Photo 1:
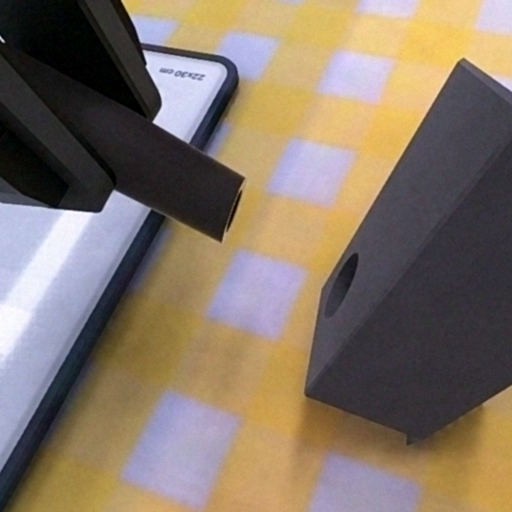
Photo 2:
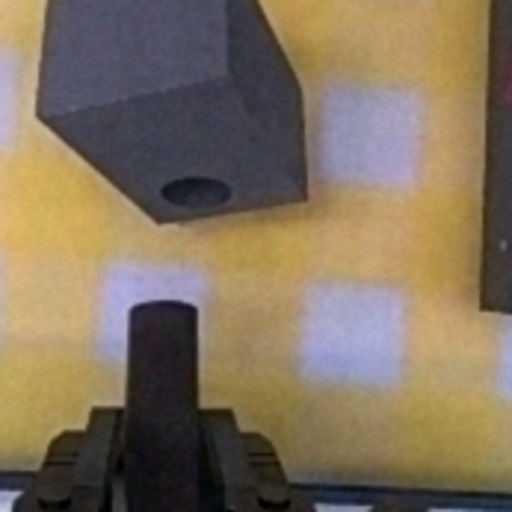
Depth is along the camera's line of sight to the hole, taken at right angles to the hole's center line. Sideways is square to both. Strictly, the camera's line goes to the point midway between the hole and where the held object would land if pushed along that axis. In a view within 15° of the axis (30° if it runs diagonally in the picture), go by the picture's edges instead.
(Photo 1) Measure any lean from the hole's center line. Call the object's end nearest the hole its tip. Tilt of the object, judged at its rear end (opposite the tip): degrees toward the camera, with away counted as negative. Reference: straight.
4.7°
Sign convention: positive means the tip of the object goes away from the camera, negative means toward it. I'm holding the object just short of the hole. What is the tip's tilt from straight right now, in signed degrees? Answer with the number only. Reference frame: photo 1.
4.7
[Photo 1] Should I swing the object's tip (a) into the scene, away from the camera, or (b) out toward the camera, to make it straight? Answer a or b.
b
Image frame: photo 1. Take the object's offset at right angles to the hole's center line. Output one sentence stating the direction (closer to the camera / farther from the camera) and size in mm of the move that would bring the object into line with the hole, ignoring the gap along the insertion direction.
Move it 5.3 mm closer to the camera.
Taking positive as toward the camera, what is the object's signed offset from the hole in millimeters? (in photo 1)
-5.3 mm
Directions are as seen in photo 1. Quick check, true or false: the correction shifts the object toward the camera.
True
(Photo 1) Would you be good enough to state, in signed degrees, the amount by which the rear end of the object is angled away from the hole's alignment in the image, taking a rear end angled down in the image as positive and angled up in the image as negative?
-1.9°
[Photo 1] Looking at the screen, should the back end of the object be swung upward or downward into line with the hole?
downward
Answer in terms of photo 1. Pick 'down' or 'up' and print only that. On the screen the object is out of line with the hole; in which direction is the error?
up
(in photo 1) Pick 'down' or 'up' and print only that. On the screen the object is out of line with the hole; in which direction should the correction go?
down
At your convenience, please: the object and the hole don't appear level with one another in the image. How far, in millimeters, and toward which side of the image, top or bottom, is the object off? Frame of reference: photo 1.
Toward the top, 4.8 mm
